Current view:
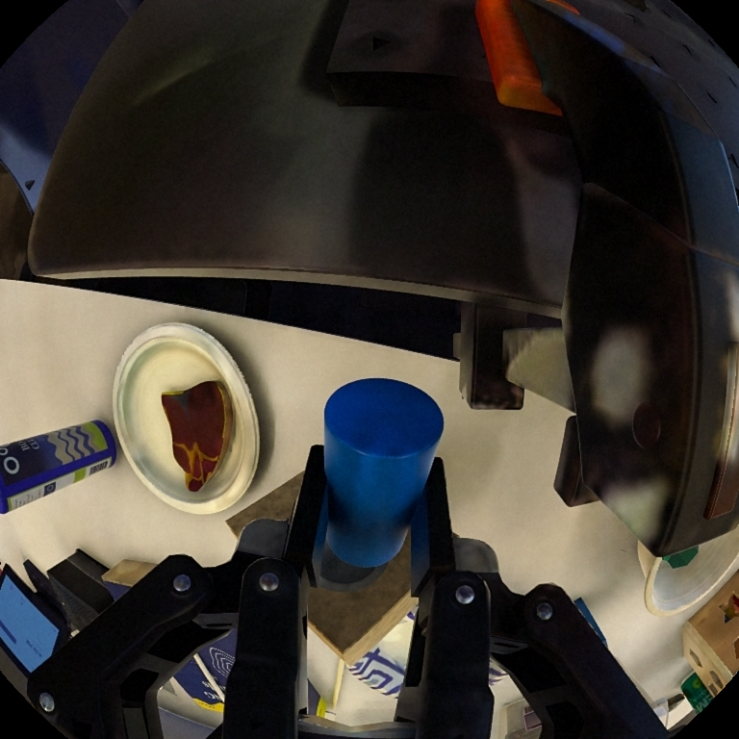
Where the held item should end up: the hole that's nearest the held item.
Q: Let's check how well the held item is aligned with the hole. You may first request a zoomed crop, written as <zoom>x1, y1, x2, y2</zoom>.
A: <zoom>210, 370, 530, 690</zoom>
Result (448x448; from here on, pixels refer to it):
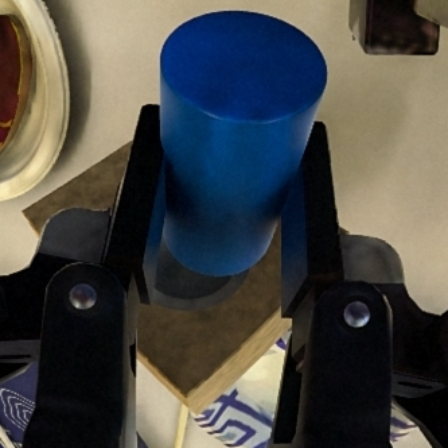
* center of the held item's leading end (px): (217, 227)
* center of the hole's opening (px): (188, 254)
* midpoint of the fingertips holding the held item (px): (230, 138)
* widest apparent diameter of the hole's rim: 100 px
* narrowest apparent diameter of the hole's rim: 85 px
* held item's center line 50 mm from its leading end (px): (237, 98)
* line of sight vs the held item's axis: 29°
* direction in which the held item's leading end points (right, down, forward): [-0.08, 0.83, 0.54]
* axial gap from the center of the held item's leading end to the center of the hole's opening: 25 mm
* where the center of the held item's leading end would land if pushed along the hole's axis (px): (219, 266)

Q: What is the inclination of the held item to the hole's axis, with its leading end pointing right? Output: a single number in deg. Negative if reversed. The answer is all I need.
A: -6

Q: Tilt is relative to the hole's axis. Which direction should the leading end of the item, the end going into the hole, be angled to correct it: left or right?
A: right

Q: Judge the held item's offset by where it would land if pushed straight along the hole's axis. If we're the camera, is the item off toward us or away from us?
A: toward us

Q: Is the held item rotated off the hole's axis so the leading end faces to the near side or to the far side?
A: far side
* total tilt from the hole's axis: 6°
